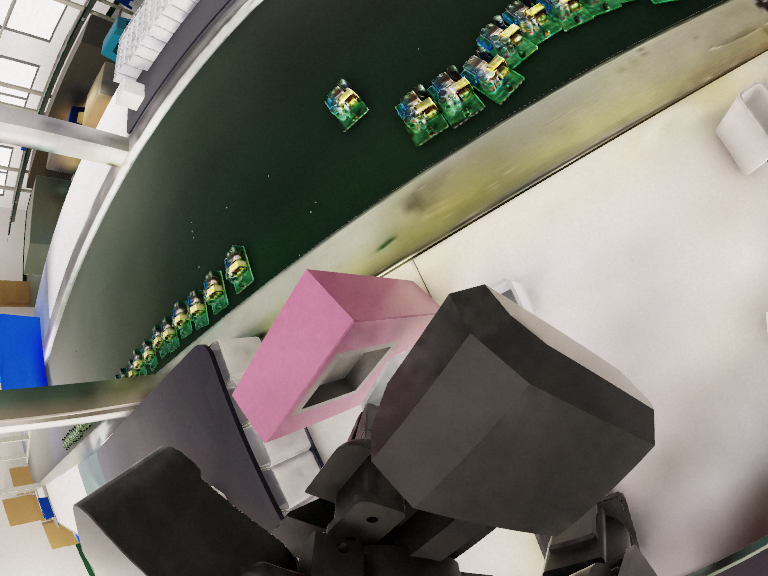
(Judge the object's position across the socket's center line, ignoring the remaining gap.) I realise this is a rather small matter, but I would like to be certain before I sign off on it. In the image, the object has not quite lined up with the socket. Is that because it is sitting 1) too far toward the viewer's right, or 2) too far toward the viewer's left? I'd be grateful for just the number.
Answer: 1
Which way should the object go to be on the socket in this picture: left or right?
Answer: left
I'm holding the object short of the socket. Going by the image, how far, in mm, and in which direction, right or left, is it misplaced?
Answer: 22.9 mm, right
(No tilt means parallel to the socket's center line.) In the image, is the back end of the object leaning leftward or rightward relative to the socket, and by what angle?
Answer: Rightward, 4°
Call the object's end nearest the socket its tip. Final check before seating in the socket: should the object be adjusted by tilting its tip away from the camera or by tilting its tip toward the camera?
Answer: It should be adjusted by tilting its tip 2° toward the camera.
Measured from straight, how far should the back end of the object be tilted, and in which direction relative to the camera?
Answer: 2°, away from the camera
